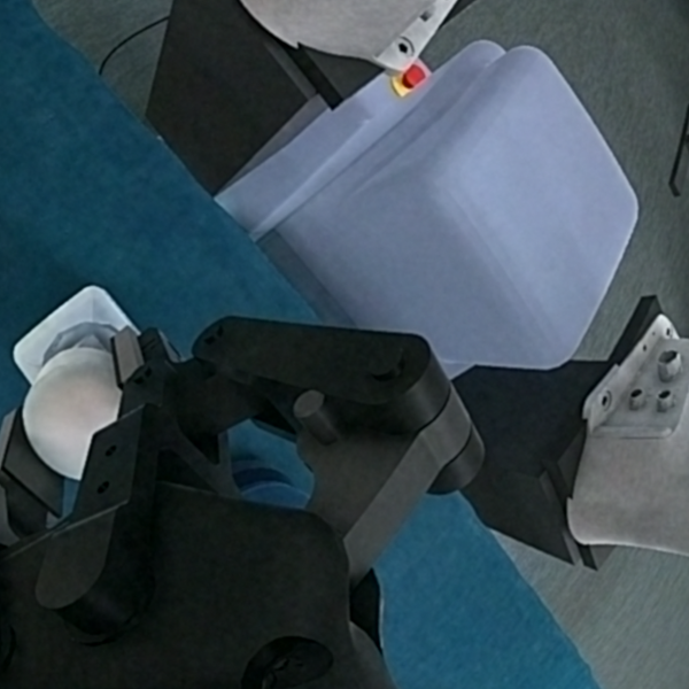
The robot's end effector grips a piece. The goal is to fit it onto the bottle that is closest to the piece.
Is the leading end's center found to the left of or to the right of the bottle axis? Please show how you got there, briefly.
Leading end at (89, 404), bottle at (92, 373)
Gap along the axis ≈ 6.0 mm
Pushed straight on, it lands at (89, 401)
Its miss has a component of 2.9 px to the left
Scale that way ≈ 3.21 px/mm
Offset = 2.9 / 3.21 = 0.9 mm
Answer: Left
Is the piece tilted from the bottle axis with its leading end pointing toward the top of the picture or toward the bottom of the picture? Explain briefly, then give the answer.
Leading end at (89, 404)
10 mm back along its center line: (85, 417)
If it were straight, that would be at (88, 411)
The difference has a component of 6.3 px toward the bottom of the picture
At about 3.38 px/mm, that's 6.3 / 3.38 = 1.9 mm
Its back end leans asin(1.9 / 10) = 11° that way, so its leading end points toward the top of the picture
Answer: Up
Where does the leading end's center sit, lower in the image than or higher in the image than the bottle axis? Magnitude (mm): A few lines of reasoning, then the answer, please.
Leading end at (89, 404), bottle at (92, 373)
Gap along the axis ≈ 6.0 mm
Pushed straight on, it lands at (89, 401)
Its miss has a component of 28.2 px toward the bottom of the picture
Scale that way ≈ 3.1 px/mm
Offset = 28.2 / 3.1 = 9.1 mm
Answer: Lower, 9.1 mm
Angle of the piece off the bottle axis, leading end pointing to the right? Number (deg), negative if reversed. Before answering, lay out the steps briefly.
Leading end at (89, 404)
10 mm back along its center line: (85, 417)
If it were straight, that would be at (88, 411)
The difference has a component of 3.2 px to the left
At about 3.55 px/mm, that's 3.2 / 3.55 = 0.9 mm
Its back end leans asin(0.9 / 10) = 5° that way, so its leading end points to the right
Answer: 5
